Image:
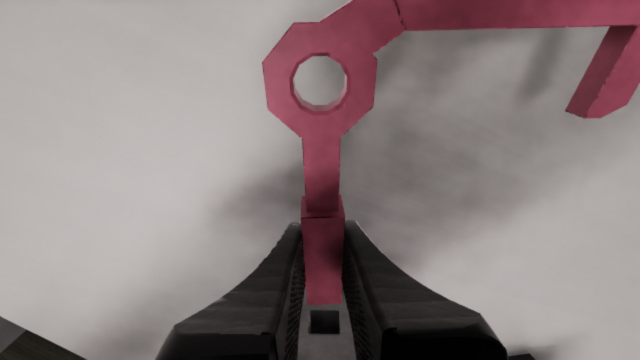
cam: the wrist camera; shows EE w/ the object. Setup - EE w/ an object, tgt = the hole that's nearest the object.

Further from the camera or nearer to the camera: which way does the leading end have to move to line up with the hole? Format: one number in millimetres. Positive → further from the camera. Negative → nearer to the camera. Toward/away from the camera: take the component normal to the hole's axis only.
8

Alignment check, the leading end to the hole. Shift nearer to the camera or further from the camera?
Further

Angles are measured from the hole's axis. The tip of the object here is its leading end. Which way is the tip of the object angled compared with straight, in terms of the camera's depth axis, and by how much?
Away from the camera, 9°

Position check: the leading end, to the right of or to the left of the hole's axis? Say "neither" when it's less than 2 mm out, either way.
neither
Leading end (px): [323, 291]
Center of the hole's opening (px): [324, 321]
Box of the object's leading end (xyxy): [306, 278, 341, 305]
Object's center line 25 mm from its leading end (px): [323, 255]
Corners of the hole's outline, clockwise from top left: [309, 310], [339, 310], [339, 334], [307, 333]
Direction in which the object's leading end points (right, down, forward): [0.02, 0.85, 0.53]
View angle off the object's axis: 36°
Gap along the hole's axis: 30 mm
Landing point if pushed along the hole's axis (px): [325, 334]
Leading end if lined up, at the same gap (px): [322, 280]
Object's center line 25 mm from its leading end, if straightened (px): [322, 249]
